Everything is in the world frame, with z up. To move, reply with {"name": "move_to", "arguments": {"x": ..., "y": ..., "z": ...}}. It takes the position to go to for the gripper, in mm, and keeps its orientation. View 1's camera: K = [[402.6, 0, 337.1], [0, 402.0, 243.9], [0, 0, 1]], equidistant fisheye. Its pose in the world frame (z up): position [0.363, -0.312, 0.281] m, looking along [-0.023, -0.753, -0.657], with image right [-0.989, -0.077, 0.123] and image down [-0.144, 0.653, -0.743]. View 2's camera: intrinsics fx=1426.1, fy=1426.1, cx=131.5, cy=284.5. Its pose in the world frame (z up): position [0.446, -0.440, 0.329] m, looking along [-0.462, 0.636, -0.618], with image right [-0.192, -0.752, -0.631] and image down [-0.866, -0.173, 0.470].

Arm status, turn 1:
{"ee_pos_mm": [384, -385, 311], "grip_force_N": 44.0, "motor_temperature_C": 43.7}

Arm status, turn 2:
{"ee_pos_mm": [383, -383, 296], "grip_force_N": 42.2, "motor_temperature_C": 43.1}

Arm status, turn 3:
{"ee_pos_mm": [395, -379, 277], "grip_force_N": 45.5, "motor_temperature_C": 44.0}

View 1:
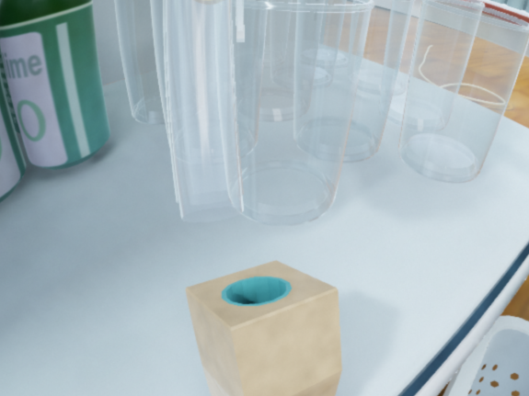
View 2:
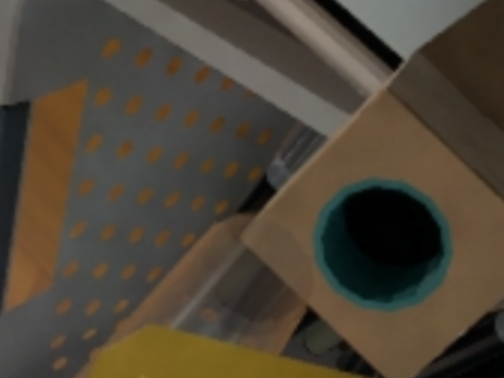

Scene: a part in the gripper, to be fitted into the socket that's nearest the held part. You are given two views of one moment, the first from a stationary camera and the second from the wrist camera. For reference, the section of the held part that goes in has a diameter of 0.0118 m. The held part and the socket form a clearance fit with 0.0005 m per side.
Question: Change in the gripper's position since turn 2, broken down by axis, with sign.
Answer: [12, 4, -19]
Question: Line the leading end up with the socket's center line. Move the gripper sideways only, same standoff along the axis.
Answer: {"name": "move_to", "arguments": {"x": 391, "y": -387, "z": 274}}
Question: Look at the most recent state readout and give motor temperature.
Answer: 44.0 C
